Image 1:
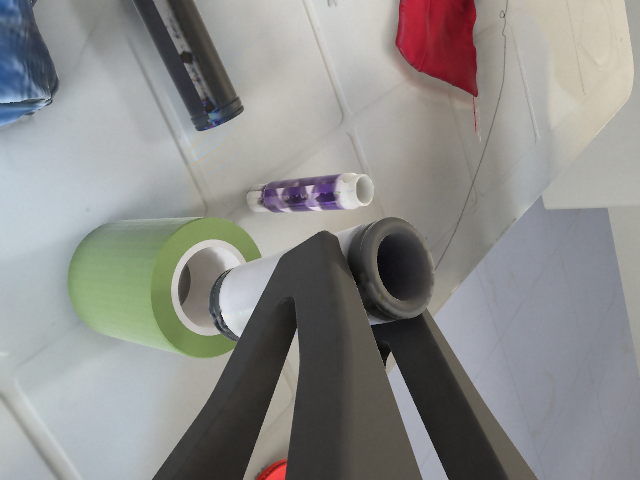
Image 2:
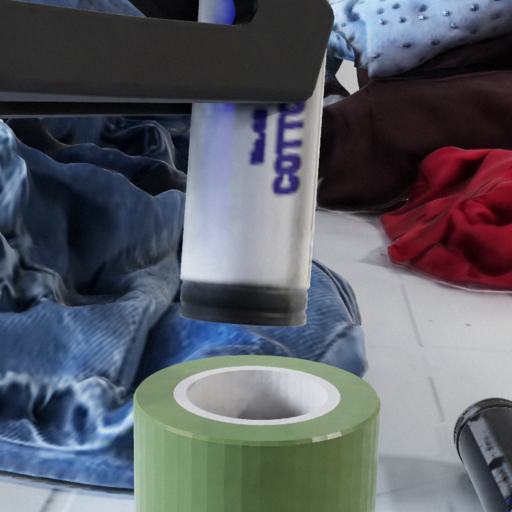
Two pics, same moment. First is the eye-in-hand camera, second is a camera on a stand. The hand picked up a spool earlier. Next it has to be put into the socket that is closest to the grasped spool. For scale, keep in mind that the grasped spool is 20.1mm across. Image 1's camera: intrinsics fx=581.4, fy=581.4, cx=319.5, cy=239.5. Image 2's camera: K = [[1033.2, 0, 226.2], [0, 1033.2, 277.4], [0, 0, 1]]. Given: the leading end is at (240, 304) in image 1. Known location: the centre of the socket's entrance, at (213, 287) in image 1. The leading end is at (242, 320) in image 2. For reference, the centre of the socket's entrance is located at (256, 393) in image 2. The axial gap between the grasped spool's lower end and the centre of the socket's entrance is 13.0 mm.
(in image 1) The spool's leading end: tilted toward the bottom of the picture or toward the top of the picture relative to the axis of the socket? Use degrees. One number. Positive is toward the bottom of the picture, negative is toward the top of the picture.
11.5
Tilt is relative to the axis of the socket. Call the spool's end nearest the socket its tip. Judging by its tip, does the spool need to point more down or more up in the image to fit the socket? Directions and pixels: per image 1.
up
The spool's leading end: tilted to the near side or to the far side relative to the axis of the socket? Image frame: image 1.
Far side
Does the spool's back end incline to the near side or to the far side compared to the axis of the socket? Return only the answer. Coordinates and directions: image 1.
Near side
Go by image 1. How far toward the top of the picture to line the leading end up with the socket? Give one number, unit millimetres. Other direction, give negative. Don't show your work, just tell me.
4
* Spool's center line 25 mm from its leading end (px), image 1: (299, 290)
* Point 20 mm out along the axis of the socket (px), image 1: (259, 292)
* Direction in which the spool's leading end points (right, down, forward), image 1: [-0.64, 0.21, 0.74]
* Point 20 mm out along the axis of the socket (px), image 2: (259, 272)
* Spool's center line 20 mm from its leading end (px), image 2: (251, 191)
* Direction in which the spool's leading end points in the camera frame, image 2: [-0.07, 1.00, 0.02]
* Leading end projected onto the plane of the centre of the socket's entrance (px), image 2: (240, 399)
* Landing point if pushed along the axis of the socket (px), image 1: (211, 300)
